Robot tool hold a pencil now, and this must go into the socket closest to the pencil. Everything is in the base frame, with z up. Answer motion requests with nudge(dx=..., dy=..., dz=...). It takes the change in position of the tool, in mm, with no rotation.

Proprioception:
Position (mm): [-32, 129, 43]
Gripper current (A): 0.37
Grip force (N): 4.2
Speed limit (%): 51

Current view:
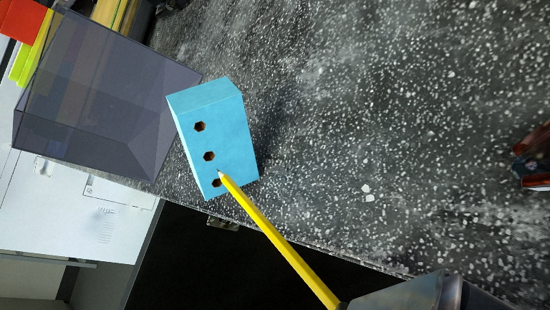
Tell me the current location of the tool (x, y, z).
[-32, 129, 43]
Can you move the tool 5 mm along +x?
nudge(dx=5, dy=0, dz=0)
